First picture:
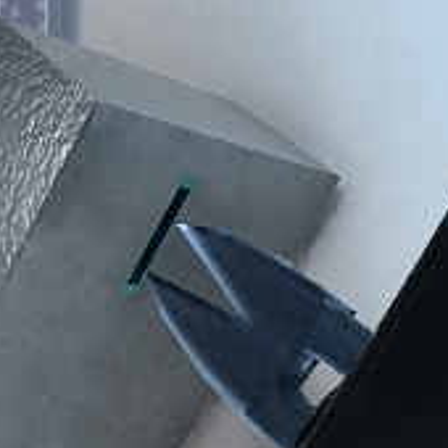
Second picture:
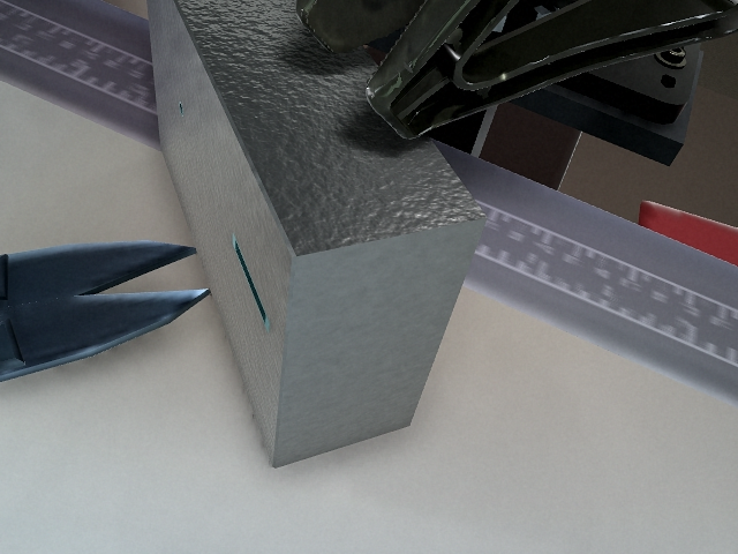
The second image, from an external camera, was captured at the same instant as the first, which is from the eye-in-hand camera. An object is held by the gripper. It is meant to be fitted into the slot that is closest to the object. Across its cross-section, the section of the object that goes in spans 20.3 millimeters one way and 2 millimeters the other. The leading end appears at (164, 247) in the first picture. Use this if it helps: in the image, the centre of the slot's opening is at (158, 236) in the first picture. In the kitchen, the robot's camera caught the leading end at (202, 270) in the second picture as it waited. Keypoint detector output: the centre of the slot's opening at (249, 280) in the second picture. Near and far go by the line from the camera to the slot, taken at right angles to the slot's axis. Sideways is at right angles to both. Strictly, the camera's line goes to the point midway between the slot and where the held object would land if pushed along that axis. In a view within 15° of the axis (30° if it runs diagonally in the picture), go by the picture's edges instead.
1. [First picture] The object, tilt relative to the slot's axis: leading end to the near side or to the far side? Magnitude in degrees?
2 degrees to the near side
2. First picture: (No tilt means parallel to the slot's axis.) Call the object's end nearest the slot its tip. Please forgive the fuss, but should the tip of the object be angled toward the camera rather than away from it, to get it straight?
No
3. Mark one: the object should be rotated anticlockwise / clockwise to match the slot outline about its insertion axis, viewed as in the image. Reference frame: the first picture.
anticlockwise
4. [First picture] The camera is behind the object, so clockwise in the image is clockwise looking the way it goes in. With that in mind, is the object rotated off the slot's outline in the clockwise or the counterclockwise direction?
It's rotated off in the clockwise direction.
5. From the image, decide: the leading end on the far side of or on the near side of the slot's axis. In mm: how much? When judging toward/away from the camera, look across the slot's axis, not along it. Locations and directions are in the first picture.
10 mm to the near side
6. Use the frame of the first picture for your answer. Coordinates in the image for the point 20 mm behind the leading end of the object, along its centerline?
(239, 313)
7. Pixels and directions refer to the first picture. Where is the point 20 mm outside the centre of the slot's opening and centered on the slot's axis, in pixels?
(224, 297)
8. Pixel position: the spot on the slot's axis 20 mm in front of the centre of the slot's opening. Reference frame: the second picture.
(150, 301)
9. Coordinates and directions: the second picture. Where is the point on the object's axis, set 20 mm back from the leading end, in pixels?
(91, 295)
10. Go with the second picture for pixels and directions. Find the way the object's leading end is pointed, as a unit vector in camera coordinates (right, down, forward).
[0.91, -0.23, 0.34]
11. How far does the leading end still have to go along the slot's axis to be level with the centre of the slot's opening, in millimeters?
10 mm
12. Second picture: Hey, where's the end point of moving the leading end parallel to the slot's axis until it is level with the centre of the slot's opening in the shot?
(255, 260)
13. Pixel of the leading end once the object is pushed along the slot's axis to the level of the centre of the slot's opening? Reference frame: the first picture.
(130, 216)
